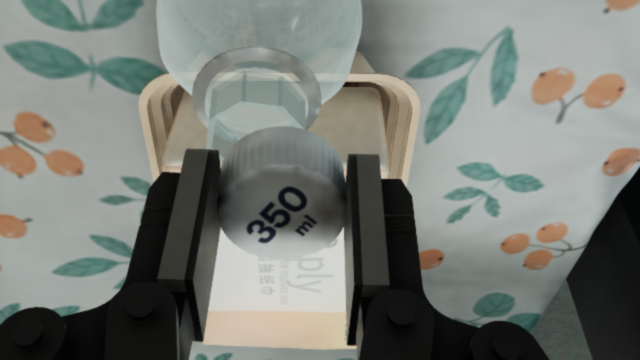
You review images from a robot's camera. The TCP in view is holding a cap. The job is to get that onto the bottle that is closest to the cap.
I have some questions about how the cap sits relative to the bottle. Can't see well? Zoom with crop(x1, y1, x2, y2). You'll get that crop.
crop(150, 30, 380, 260)
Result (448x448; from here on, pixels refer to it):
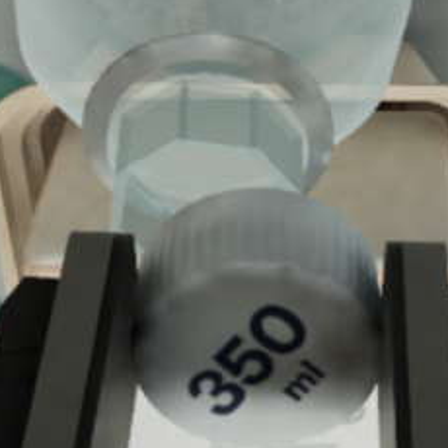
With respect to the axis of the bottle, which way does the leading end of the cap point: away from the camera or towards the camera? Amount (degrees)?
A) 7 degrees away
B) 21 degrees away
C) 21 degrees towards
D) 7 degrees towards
A
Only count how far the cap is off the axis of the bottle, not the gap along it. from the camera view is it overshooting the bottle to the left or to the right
to the right
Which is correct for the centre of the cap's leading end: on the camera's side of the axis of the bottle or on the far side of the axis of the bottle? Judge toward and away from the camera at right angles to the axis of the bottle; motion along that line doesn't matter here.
far side
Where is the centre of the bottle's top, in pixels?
[205, 214]
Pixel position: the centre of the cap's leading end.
[258, 284]
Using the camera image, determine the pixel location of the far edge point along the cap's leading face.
[254, 373]
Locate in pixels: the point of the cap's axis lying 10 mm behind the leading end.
[258, 338]
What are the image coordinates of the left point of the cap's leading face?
[137, 282]
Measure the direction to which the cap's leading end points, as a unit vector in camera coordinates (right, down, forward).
[-0.04, -0.63, 0.77]
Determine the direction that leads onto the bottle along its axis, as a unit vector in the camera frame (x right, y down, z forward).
[-0.03, -0.73, 0.69]
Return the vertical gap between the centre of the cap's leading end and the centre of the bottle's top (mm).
5.4
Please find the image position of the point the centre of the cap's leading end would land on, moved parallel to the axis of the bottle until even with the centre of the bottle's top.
[258, 254]
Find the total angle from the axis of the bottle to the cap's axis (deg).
7
